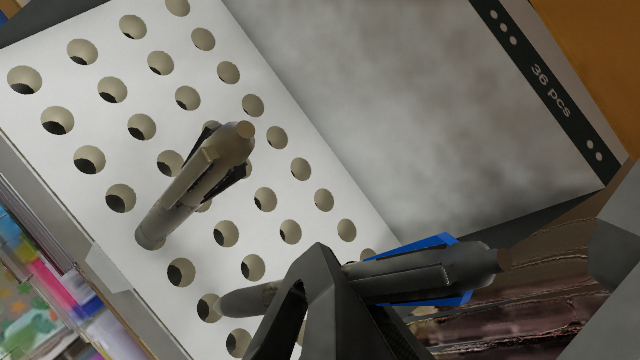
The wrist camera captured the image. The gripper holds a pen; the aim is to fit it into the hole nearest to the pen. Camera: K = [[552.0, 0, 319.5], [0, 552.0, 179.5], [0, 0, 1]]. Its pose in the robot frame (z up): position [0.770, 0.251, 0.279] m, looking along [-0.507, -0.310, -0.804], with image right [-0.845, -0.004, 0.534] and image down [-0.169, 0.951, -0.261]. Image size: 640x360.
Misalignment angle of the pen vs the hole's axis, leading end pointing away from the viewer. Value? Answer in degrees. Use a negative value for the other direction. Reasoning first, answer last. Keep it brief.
If it were straight, the pen would be seen about 22° from end-on
It's seen about 24° from end-on
Its back end leans 24 - 22 = 2° away from the viewer, so its leading end points toward the viewer
=> -2
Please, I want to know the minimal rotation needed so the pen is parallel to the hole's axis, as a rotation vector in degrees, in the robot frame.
[0, 1, 0]
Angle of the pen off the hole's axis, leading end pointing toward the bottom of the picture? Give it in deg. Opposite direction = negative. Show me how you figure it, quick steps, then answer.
Leading end at x=215, y=307
50 mm back along its center line: x=276, y=297
If it were straight, that would be at x=273, y=296
The difference has a component of 1.7 px toward the bottom of the picture
At about 3.05 px/mm, that's 1.7 / 3.05 = 0.6 mm
Its back end leans asin(0.6 / 50) = 1° that way, so its leading end points toward the top of the picture
=> -1
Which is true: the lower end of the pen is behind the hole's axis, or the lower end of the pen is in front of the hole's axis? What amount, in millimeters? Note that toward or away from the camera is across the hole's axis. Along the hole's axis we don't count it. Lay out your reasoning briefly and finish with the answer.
Leading end at x=215, y=307, hole at x=210, y=308
Gap along the axis ≈ 0.2 mm
Pushed straight in, it lands at x=215, y=307
Its miss has a component of 4.8 px away from the viewer
Scale that way ≈ 2.35 px/mm
Offset = 4.8 / 2.35 = 2.0 mm
=> behind, 2.0 mm
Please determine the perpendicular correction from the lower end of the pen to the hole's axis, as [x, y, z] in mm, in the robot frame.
[2.0, 0.4, 0.0]
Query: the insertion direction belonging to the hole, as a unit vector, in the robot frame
[0.00, 0.00, -1.00]
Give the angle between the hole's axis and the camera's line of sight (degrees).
22 deg
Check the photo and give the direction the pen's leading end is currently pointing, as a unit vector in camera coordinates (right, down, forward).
[-0.56, 0.25, 0.79]
